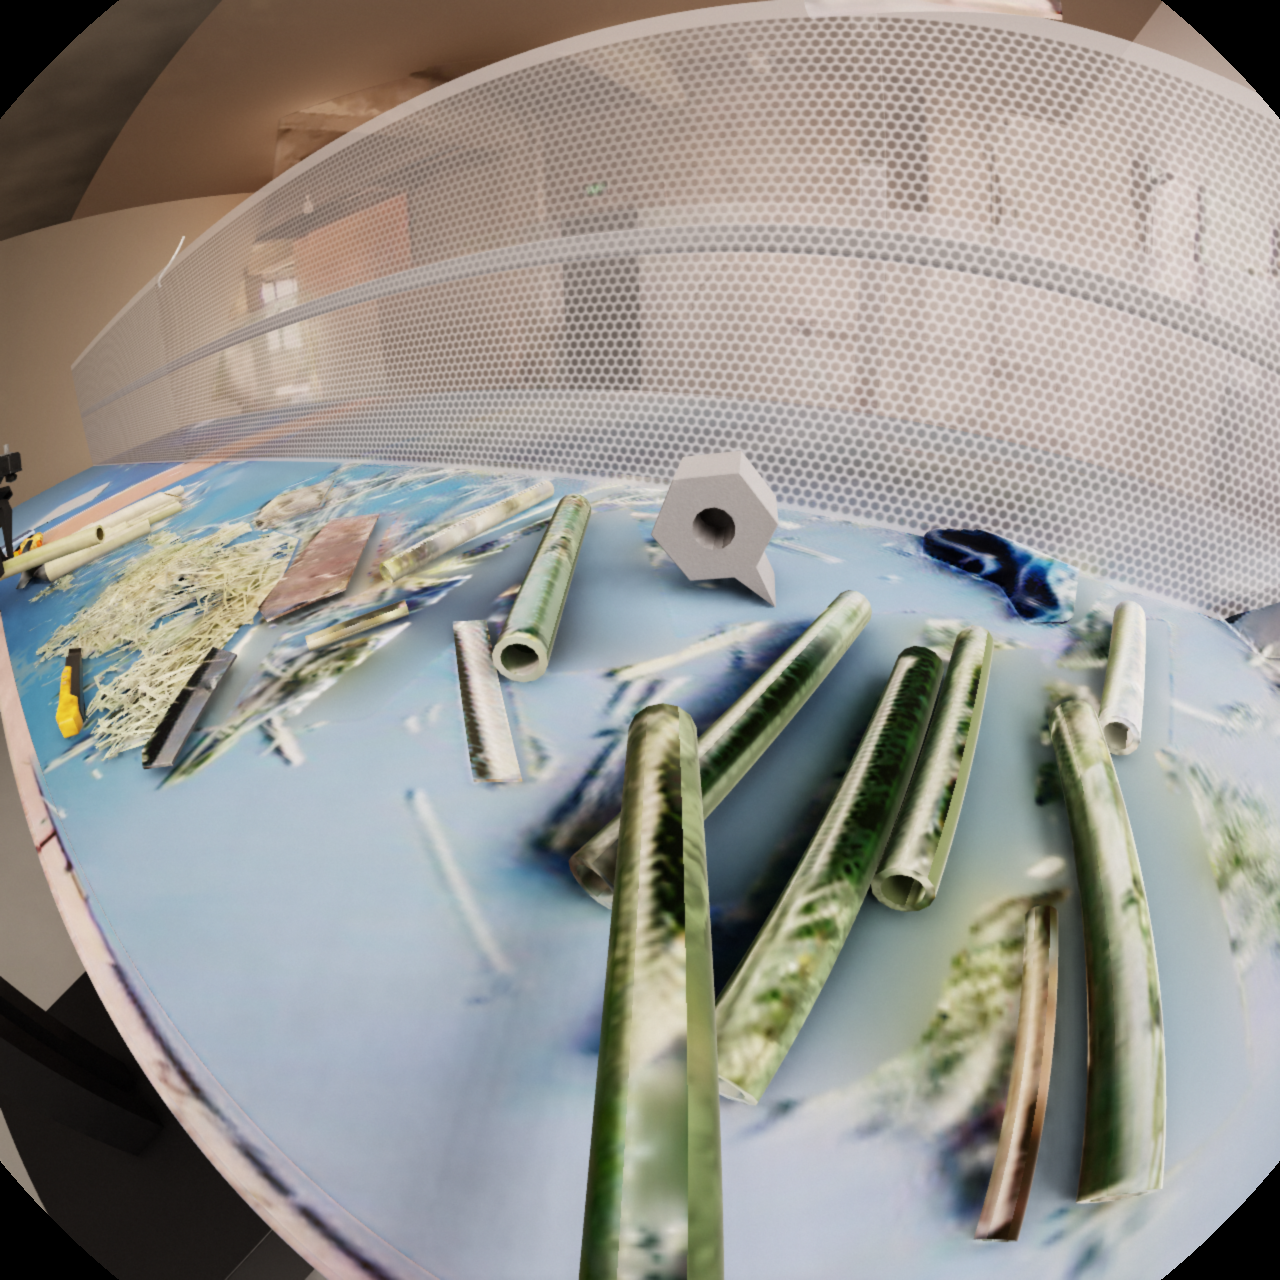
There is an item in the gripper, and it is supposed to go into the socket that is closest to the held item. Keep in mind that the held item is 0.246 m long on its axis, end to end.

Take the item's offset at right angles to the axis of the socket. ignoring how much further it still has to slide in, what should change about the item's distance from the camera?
make it closer
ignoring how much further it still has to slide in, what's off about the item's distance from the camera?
it's too far
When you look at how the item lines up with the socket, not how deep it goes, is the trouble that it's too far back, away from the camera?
Yes
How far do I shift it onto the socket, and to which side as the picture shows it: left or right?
4 mm to the right
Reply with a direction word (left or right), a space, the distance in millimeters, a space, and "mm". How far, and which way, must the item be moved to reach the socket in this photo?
right 4 mm
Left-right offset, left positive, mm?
4 mm
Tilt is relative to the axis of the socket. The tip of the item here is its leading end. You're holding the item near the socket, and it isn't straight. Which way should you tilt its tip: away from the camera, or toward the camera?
toward
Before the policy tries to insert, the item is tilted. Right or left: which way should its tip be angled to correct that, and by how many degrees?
Right, 8 degrees
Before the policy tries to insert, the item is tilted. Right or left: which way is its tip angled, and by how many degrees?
Left, 8 degrees
